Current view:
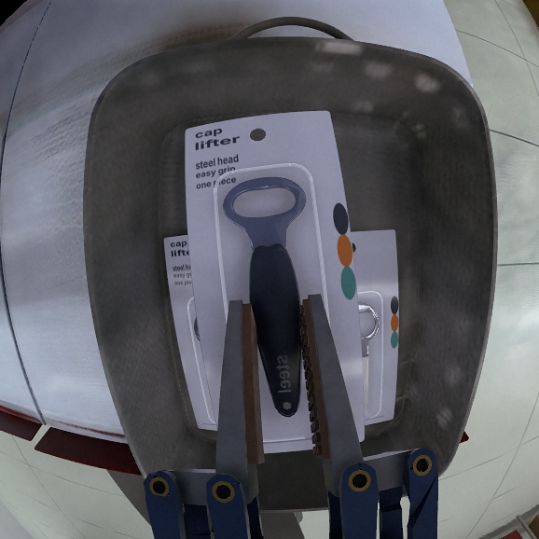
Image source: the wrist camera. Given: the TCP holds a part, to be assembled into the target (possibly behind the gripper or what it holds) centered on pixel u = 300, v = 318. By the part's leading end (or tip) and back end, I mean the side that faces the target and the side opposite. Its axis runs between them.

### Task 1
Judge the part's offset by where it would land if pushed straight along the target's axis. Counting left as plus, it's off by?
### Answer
12.7 mm
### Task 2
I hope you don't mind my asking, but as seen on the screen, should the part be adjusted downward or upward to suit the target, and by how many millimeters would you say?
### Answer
Downward, 18.9 mm
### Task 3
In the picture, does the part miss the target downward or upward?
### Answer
It misses upward in the picture.
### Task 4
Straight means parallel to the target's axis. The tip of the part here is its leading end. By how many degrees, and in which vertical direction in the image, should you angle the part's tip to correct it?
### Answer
8° up
